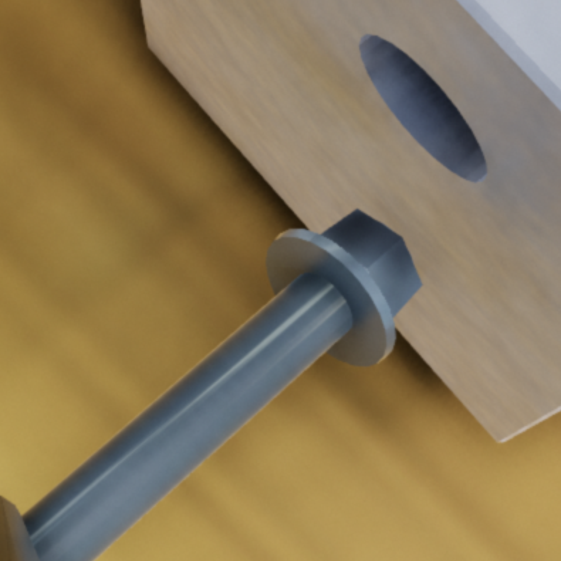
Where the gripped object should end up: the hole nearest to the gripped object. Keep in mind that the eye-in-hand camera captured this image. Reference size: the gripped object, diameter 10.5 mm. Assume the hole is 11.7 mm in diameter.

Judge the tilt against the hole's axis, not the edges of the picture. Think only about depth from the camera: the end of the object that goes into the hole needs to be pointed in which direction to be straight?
Toward the camera

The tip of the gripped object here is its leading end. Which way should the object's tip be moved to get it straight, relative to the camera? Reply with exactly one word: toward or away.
toward

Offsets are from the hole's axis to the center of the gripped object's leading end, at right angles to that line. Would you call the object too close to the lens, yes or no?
No

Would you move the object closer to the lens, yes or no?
Yes
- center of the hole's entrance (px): (421, 109)
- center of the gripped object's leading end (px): (383, 250)
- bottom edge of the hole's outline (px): (483, 181)
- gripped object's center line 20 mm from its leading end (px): (174, 435)
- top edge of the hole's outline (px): (360, 37)
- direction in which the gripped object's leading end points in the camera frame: [0.69, -0.55, 0.47]
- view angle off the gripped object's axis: 58°

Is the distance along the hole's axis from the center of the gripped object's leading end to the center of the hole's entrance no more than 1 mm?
no
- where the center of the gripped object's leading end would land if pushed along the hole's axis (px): (448, 195)
